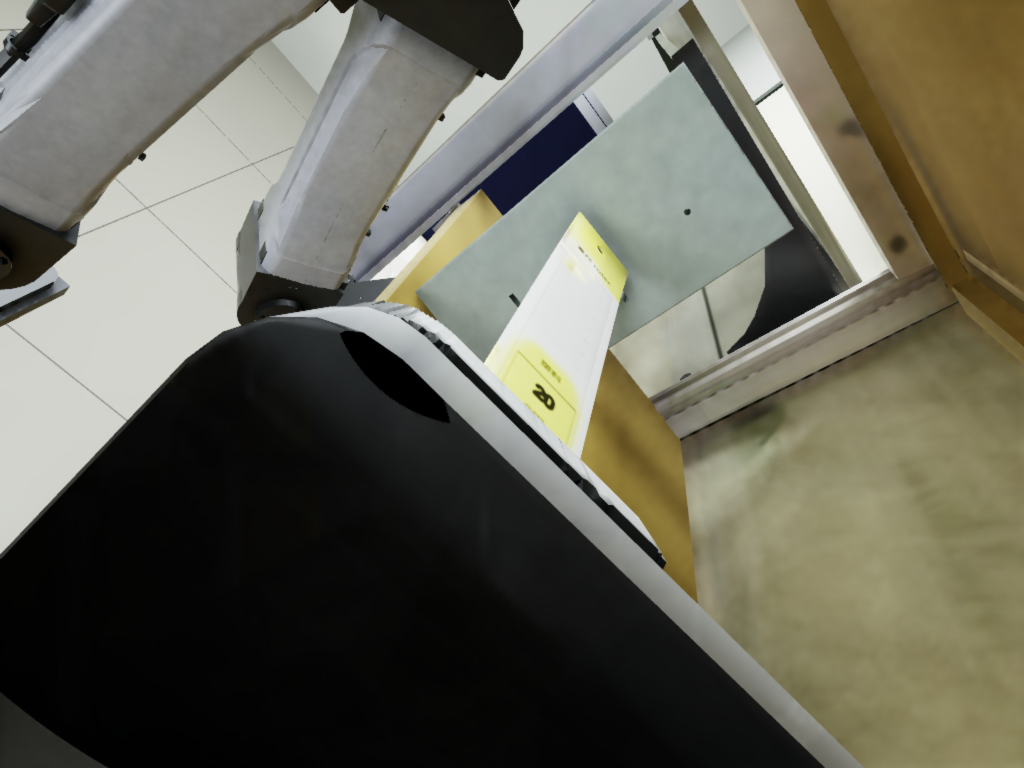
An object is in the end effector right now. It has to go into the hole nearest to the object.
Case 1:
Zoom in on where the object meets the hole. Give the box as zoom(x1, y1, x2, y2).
zoom(420, 100, 710, 390)
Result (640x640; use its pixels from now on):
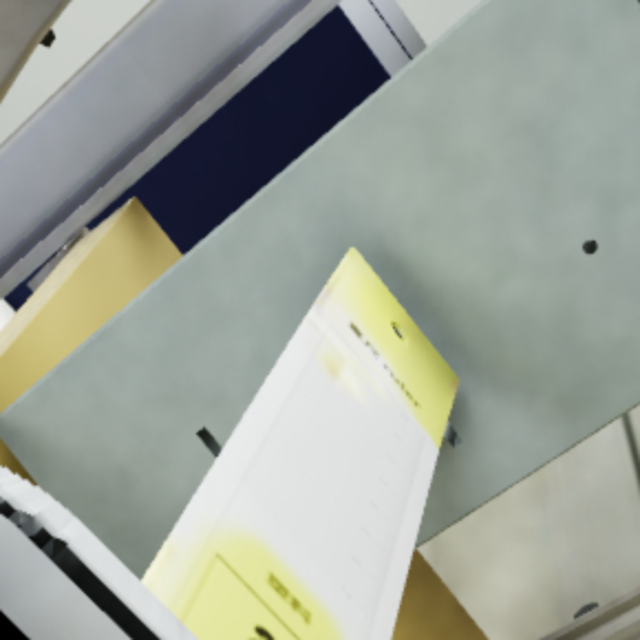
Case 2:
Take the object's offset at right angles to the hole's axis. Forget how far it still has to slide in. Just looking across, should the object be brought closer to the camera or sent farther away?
farther away
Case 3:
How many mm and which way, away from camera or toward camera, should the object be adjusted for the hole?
14 mm away from the camera.
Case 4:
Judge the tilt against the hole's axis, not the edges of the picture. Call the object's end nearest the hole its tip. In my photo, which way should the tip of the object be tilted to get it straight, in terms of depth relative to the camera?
Away from the camera
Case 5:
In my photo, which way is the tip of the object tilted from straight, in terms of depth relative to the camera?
Toward the camera
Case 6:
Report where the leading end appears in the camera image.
(405, 315)
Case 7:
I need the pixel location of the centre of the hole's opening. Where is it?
(408, 378)
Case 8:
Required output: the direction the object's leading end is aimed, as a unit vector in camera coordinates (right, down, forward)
[0.25, -0.50, 0.83]
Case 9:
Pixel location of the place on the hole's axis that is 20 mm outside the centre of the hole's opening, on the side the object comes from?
(398, 403)
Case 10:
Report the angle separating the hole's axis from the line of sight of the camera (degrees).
16.4°
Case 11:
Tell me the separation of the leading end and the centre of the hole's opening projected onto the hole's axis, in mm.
6 mm
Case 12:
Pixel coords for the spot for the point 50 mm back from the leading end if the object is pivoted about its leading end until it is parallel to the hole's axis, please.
(377, 378)
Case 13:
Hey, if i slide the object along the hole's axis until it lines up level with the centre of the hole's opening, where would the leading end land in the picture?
(408, 309)
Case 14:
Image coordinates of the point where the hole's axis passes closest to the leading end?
(405, 385)
